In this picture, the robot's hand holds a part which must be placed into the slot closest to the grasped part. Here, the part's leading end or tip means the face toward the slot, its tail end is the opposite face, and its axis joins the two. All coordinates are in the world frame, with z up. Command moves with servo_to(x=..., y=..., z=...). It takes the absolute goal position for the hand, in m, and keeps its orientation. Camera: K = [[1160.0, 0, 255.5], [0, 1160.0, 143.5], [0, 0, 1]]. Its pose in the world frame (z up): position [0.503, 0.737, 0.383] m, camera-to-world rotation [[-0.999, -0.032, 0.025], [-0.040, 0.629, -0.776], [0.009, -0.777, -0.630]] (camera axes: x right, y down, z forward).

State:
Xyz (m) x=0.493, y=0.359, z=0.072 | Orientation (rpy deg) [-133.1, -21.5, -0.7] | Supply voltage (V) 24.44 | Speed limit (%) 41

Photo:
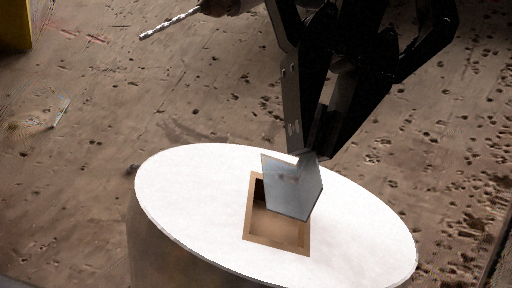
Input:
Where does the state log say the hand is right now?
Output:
x=0.493, y=0.359, z=0.072

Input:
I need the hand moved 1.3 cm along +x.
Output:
servo_to(x=0.506, y=0.359, z=0.072)

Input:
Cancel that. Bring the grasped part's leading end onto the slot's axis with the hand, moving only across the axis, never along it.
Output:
servo_to(x=0.492, y=0.360, z=0.072)

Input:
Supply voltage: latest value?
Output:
24.44 V
